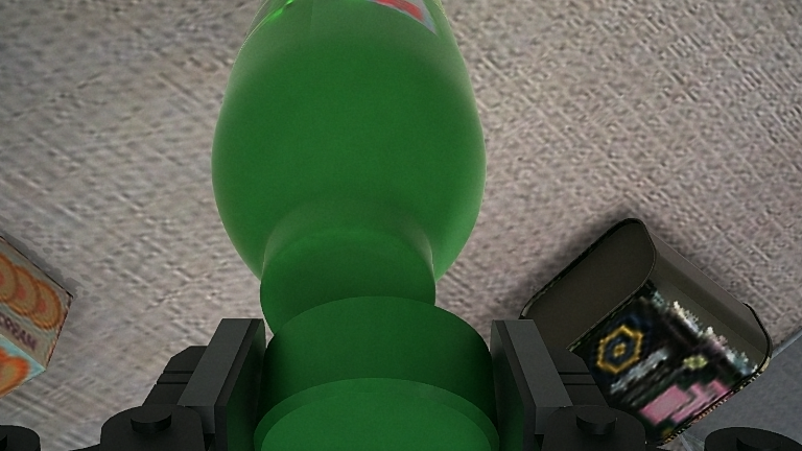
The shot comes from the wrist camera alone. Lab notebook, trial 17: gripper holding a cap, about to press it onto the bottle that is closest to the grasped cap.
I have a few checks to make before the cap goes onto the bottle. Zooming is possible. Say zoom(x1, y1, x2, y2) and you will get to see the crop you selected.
zoom(160, 61, 550, 451)
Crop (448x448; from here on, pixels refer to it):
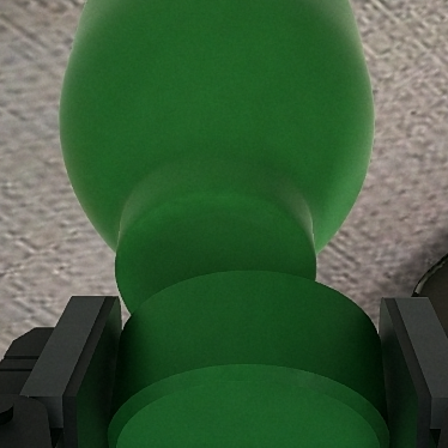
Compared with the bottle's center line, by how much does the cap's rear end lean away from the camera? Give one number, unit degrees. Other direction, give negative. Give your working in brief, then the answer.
Leading end at (250, 357)
10 mm back along its center line: (249, 413)
If it were straight, that would be at (251, 404)
The difference has a component of 9.1 px further from the camera
At about 4.96 px/mm, that's 9.1 / 4.96 = 1.8 mm
Its rear end leans asin(1.8 / 10) = 10° that way, so its leading end points nearer to the camera
Final answer: +10
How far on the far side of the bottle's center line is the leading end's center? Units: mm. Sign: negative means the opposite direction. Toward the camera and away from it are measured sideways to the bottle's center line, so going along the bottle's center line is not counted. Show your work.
Leading end at (250, 357), bottle at (216, 281)
Gap along the axis ≈ 18.5 mm
Pushed straight on, it lands at (248, 281)
Its miss has a component of 0.6 px further from the camera
Scale that way ≈ 4.71 px/mm
Offset = 0.6 / 4.71 = 0.1 mm
Final answer: +0.1
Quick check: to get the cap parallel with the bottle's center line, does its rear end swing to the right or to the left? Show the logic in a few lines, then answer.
Leading end at (250, 357)
10 mm back along its center line: (249, 413)
If it were straight, that would be at (251, 404)
The difference has a component of 2.1 px to the left
At about 6.91 px/mm, that's 2.1 / 6.91 = 0.3 mm
Its rear end leans asin(0.3 / 10) = 2° that way, so its leading end points to the right
Final answer: Right
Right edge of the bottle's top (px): (315, 280)
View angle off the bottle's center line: 39 deg
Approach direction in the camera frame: [-0.04, -0.55, 0.83]
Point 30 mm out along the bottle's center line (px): (214, 412)
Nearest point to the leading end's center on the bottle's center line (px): (214, 357)
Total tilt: 11 deg
